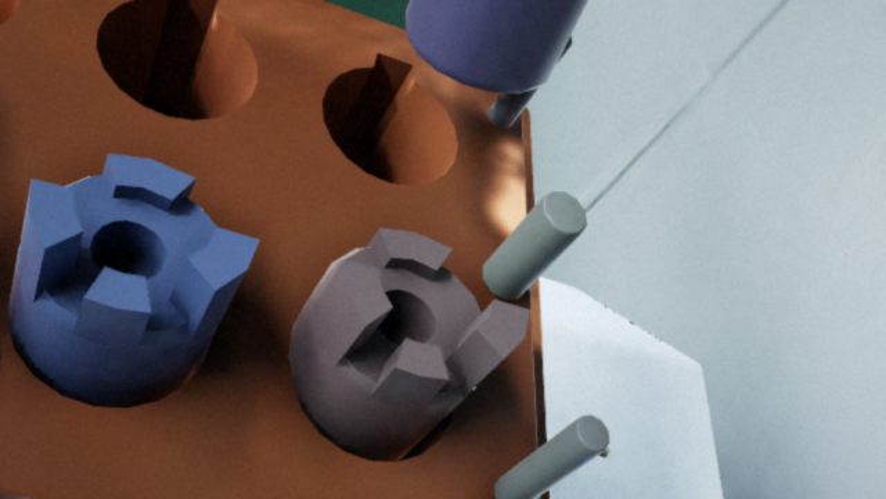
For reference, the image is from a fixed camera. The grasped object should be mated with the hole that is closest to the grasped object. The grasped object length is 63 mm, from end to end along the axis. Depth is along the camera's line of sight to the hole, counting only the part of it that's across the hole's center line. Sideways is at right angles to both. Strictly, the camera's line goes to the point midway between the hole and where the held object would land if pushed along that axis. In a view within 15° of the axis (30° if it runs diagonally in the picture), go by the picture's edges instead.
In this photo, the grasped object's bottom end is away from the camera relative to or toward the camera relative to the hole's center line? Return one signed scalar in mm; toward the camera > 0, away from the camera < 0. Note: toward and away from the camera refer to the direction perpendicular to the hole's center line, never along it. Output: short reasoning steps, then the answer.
Bottom at (476, 49), hole at (391, 116)
Gap along the axis ≈ 20.9 mm
Pushed straight in, it lands at (430, 119)
Its miss has a component of 18.8 px away from the camera
Scale that way ≈ 3.38 px/mm
Offset = 18.8 / 3.38 = 5.6 mm
Answer: -5.6
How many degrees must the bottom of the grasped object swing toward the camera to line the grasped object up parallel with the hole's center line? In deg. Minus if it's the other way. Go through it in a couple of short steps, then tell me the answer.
Bottom at (476, 49)
10 mm back along its center line: (496, 3)
If it were straight, that would be at (500, 11)
The difference has a component of 4.6 px away from the camera
At about 3.24 px/mm, that's 4.6 / 3.24 = 1.4 mm
Its top leans asin(1.4 / 10) = 8° that way, so its bottom points toward the camera
Answer: -8
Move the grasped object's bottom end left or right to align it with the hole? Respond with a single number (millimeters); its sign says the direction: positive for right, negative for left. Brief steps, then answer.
Bottom at (476, 49), hole at (391, 116)
Gap along the axis ≈ 20.9 mm
Pushed straight in, it lands at (430, 119)
Its miss has a component of 34.0 px right
Scale that way ≈ 5.01 px/mm
Offset = 34.0 / 5.01 = 6.8 mm
Answer: -6.8
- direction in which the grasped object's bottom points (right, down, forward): [-0.34, 0.69, 0.64]
